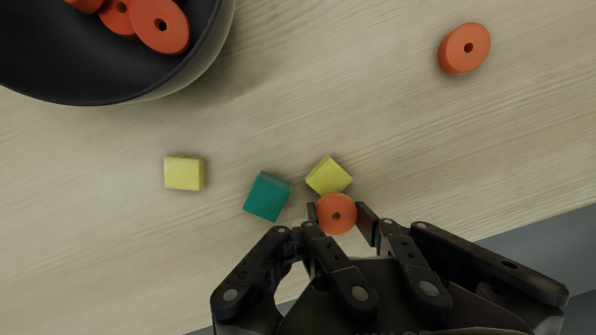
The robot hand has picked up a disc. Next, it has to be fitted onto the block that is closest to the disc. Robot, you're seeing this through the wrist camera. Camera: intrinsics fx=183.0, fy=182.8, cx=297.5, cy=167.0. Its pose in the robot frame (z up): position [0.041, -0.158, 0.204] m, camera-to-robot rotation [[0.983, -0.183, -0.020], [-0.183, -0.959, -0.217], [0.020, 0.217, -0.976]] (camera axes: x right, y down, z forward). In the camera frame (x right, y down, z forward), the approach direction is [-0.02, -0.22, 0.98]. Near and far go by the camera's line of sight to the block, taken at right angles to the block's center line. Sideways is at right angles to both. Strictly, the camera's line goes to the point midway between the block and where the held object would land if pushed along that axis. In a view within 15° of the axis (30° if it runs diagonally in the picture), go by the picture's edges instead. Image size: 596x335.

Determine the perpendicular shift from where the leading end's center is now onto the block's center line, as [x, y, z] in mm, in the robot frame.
[0.8, 27.6, 0.0]
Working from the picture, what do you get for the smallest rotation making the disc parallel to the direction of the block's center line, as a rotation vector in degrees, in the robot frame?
[1, 0, 0]
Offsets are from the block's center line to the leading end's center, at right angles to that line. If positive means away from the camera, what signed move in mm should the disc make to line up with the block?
-25.9 mm
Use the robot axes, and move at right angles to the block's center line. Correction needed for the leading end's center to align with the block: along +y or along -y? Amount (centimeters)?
+y, 2.76 cm
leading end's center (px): (334, 211)
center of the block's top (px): (329, 181)
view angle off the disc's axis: 27.3 degrees
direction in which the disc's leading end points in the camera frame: [-0.02, -0.19, 0.98]
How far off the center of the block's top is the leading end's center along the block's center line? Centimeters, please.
Unclear at this size: about 0.00 to 1.50 cm. A closer look would settle it.
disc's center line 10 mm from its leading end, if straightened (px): (336, 216)
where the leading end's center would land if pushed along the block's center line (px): (333, 209)
